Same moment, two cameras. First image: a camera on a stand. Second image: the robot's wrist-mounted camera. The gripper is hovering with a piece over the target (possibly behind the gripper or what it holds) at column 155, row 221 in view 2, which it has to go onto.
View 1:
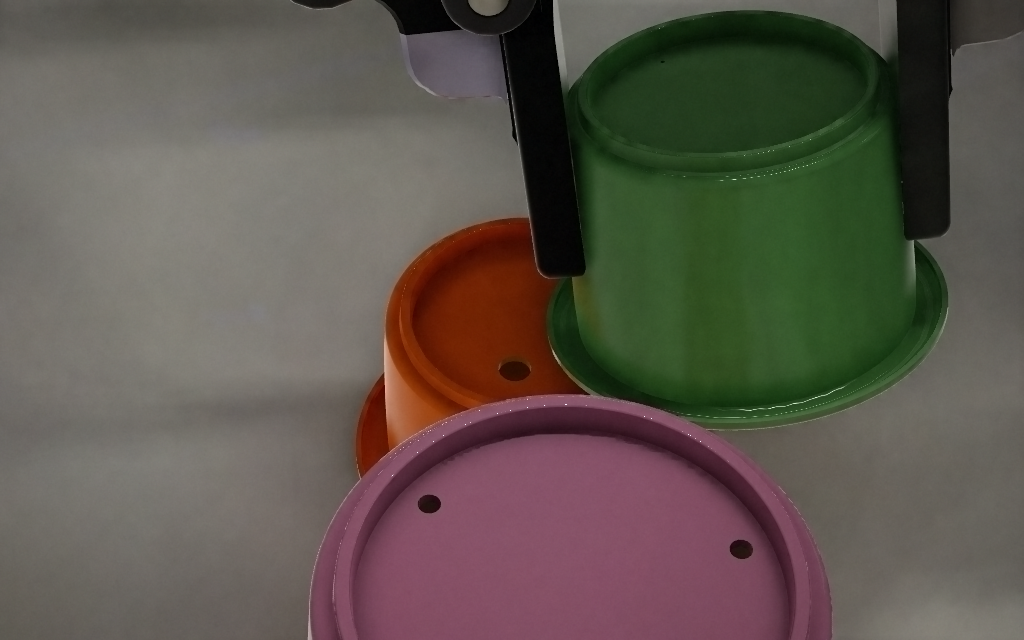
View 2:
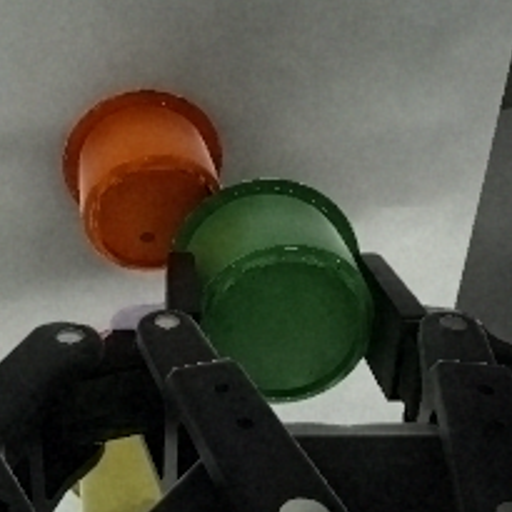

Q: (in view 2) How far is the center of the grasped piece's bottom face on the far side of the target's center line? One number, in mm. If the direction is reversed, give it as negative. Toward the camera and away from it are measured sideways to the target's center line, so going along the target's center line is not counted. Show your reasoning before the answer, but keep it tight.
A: View 2: leading end at (262, 269), target at (155, 221)
View 1: leading end at (746, 315), target at (527, 309)
Let g be the gap along the axis, d the offset away from view 2's camera, and s the offset to the right in view 2
s ≈ 25.0 mm
In view 2 it looks 19.8 mm out along the axis: 0.59 g + 0.8 d - 0.09 s = 19.8
In view 1 it looks 0.3 mm out along the axis: 0.65 g - 0.71 d + 0.26 s = 0.3
Solving: g = 11.4 mm, d = 19.2 mm
Final answer: 19.2

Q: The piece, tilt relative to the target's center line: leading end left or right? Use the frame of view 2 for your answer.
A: right

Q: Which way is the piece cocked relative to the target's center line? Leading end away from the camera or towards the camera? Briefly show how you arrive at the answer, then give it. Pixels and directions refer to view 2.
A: Leading end at (262, 269)
30 mm back along its center line: (280, 319)
If it were straight, that would be at (292, 345)
The difference has a component of 24.1 px towards the camera
At about 2.7 px/mm, that's 24.1 / 2.7 = 8.9 mm
Its rear end leans asin(8.9 / 30) = 17° that way, so its leading end points away from the camera
Final answer: away

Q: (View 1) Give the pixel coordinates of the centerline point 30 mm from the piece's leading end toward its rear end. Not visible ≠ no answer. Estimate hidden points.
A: (730, 126)

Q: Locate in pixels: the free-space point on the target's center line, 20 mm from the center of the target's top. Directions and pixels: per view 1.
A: (530, 215)

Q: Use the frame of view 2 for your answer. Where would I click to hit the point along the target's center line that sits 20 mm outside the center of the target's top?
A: (165, 266)

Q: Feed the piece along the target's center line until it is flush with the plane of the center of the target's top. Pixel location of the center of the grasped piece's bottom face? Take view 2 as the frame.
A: (253, 245)

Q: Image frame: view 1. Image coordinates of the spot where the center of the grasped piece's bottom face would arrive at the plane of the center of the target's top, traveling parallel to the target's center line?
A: (738, 367)

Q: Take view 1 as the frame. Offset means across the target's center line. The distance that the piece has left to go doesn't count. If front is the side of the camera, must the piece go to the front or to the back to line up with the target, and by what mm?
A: To the back, 7.4 mm.
